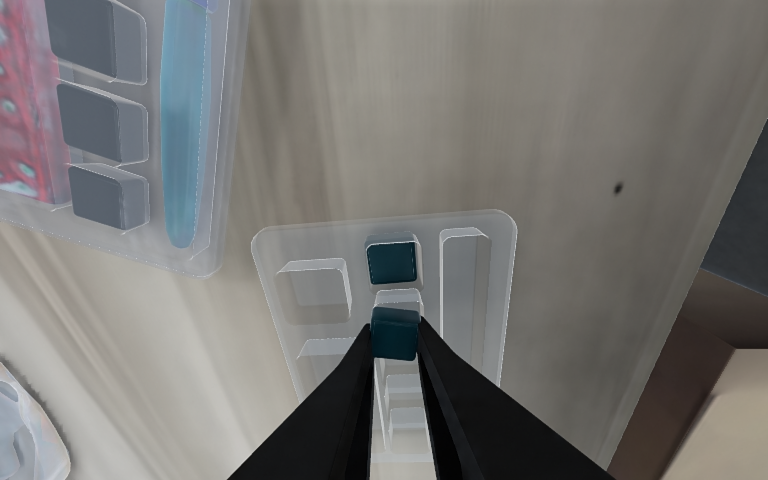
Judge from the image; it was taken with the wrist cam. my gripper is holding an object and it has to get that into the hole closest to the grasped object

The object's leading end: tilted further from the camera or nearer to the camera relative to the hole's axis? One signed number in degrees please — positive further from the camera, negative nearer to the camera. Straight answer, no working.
2

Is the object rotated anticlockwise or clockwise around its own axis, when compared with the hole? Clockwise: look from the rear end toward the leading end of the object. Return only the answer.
clockwise

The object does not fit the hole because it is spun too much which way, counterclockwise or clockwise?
clockwise

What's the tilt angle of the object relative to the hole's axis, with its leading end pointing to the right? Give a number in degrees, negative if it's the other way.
0
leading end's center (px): (393, 325)
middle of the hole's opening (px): (399, 324)
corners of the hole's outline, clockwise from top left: (371, 304), (424, 301), (425, 343), (377, 345)
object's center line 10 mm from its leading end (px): (394, 342)
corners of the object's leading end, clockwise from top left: (373, 303), (420, 308), (413, 346), (369, 341)
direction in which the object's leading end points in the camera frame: [0.03, -0.34, 0.94]
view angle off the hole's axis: 41°
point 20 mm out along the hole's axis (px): (400, 362)

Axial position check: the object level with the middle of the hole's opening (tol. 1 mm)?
yes
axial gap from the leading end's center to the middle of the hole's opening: 0.7 mm
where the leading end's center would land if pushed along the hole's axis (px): (393, 324)
